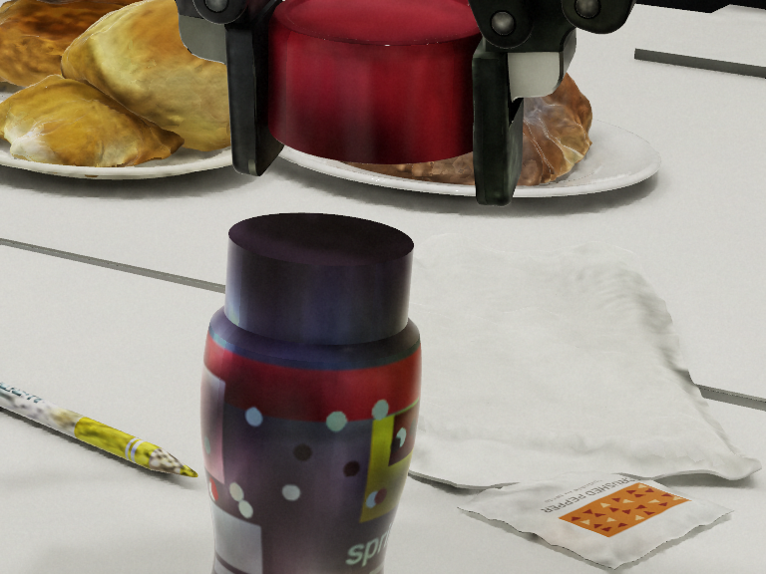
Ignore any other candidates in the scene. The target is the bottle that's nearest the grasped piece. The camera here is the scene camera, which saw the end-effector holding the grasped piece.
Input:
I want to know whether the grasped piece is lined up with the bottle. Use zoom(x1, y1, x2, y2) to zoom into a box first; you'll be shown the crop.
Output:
zoom(190, 0, 630, 440)
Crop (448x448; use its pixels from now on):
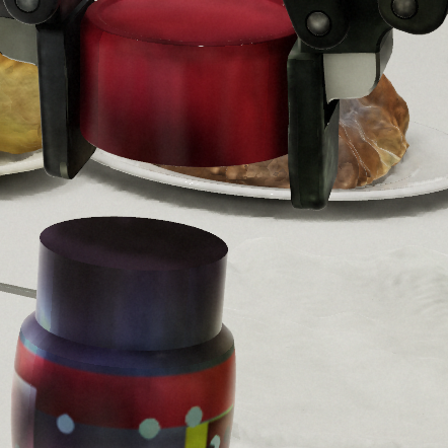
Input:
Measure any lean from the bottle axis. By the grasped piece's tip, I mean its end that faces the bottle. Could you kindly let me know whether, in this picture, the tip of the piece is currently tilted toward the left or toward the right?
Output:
The tip is tilted toward the right.
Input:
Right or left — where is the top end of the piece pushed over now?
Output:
It is pushed over to the left.
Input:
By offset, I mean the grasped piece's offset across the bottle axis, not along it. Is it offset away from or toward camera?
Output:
Away
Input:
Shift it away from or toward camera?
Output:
Toward
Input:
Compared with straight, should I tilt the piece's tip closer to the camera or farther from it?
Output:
Closer to the camera.
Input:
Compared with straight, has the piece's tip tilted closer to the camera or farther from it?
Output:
Farther from the camera.
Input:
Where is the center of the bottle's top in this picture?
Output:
(133, 241)
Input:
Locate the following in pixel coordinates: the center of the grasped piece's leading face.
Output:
(194, 129)
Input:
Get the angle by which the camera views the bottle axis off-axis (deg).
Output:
74°
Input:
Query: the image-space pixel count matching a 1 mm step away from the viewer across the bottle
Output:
1.3
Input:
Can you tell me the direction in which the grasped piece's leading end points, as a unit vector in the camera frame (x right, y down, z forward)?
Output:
[-0.03, 0.92, 0.40]
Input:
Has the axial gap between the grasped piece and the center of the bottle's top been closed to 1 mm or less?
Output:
No
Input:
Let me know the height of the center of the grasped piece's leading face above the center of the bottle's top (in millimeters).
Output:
22.0 mm
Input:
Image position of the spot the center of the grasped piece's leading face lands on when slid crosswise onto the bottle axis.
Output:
(139, 144)
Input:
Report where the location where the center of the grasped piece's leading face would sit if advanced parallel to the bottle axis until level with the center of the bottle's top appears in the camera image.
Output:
(188, 223)
